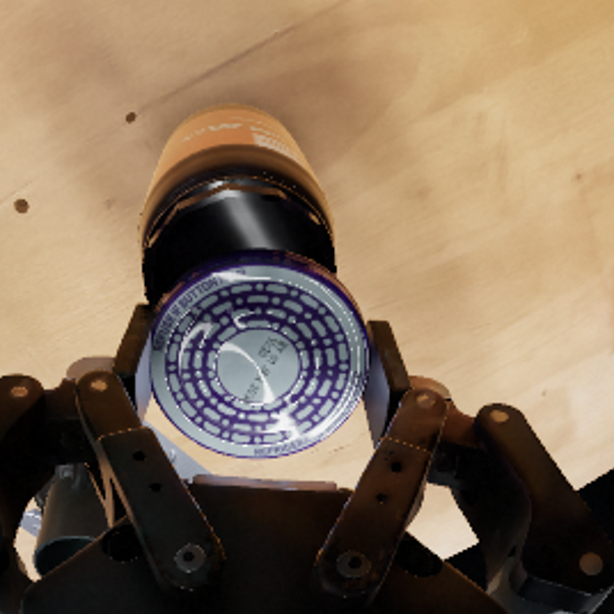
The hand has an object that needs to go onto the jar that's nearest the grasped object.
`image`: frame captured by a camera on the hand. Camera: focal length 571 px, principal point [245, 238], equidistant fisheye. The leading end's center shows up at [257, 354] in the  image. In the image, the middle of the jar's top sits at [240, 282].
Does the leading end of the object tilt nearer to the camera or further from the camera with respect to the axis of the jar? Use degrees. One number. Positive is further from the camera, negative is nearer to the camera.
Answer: 9
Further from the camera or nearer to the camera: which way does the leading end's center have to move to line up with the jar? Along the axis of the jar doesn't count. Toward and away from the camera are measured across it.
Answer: Nearer
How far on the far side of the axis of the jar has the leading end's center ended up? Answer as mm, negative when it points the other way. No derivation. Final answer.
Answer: 18.7
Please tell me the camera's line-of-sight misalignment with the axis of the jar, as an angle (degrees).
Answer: 27 degrees
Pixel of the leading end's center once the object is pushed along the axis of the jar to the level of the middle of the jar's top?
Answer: [255, 333]
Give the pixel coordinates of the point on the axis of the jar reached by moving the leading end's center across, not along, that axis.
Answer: [242, 302]
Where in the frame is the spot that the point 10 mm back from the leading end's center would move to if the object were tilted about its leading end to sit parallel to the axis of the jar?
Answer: [260, 374]
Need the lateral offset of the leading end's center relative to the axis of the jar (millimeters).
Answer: 18.9 mm
